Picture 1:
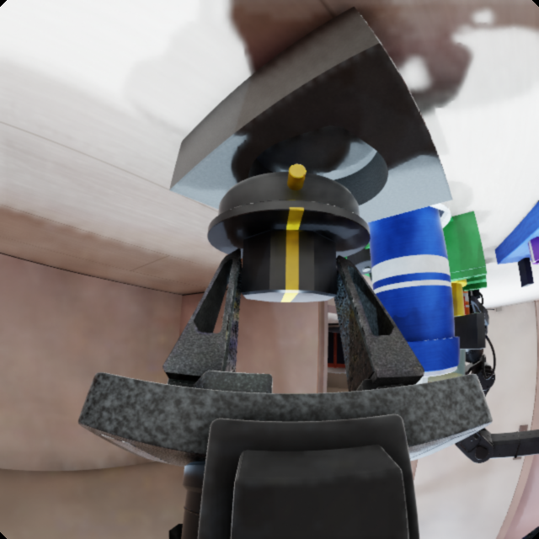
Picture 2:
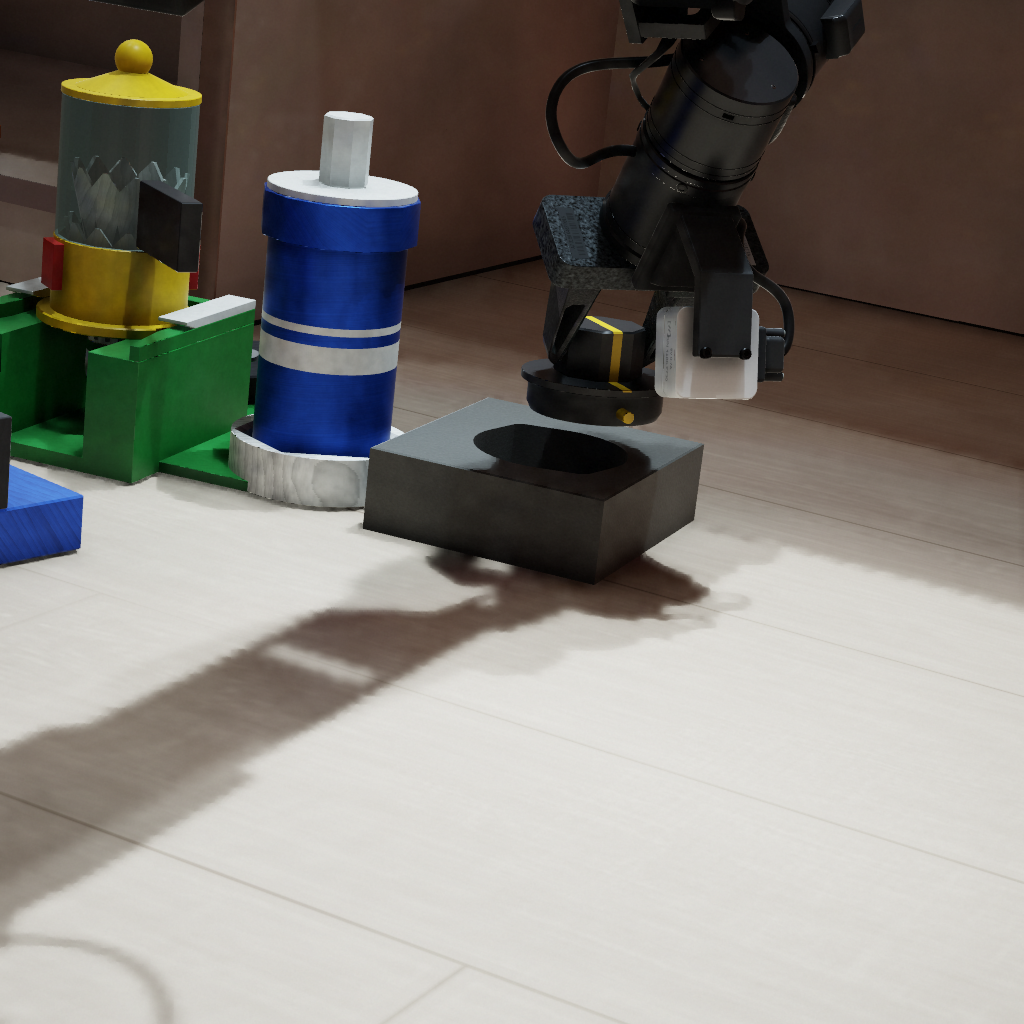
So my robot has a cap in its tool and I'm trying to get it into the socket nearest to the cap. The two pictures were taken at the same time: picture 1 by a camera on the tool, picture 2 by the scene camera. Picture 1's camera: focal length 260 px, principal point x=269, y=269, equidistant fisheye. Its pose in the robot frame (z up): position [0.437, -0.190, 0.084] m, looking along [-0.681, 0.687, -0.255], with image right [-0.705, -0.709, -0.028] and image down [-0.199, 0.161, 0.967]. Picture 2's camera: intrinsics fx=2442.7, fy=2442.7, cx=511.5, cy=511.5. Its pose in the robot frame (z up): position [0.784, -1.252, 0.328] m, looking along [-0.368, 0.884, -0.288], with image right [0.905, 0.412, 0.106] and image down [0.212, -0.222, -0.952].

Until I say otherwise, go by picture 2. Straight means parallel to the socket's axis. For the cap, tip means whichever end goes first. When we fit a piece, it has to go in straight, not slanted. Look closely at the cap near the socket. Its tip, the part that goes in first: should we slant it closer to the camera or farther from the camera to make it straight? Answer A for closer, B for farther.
B
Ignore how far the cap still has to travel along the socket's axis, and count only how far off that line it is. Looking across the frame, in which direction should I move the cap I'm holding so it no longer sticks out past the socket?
To the left.
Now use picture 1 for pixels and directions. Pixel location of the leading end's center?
x=288, y=207
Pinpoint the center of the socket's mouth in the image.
x=318, y=182
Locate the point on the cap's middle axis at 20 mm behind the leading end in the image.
x=288, y=244
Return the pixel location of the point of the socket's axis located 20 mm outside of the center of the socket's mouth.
x=320, y=212
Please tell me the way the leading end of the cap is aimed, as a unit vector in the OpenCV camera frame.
[0.03, -0.98, 0.21]
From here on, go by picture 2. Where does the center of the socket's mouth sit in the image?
x=550, y=448
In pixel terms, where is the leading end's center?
x=593, y=411
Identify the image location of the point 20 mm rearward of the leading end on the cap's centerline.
x=597, y=373
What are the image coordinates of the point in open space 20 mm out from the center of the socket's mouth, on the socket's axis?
x=555, y=410
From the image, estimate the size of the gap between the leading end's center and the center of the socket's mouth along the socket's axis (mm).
21.8 mm
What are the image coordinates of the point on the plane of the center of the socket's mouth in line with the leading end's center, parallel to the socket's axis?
x=588, y=452
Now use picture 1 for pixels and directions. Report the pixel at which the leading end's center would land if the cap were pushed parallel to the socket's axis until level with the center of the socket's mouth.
x=288, y=172
